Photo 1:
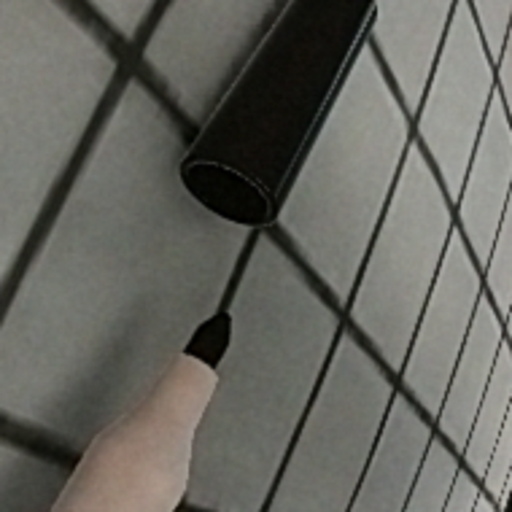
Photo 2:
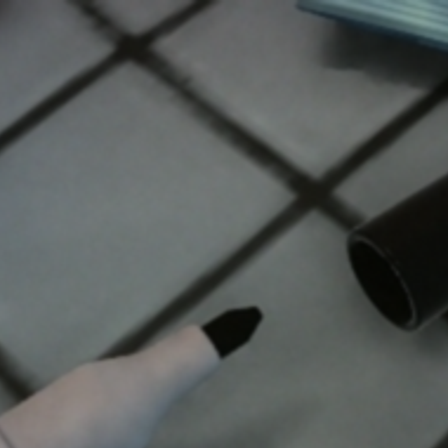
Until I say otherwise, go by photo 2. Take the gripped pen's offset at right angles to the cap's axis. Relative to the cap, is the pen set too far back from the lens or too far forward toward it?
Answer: Too far forward toward the lens, 9 mm.
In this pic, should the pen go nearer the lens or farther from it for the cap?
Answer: Farther
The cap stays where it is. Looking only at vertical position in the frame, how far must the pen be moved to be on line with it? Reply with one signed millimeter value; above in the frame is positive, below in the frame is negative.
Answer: -5 mm
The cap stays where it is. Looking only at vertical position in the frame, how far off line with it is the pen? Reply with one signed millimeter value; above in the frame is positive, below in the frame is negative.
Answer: +5 mm
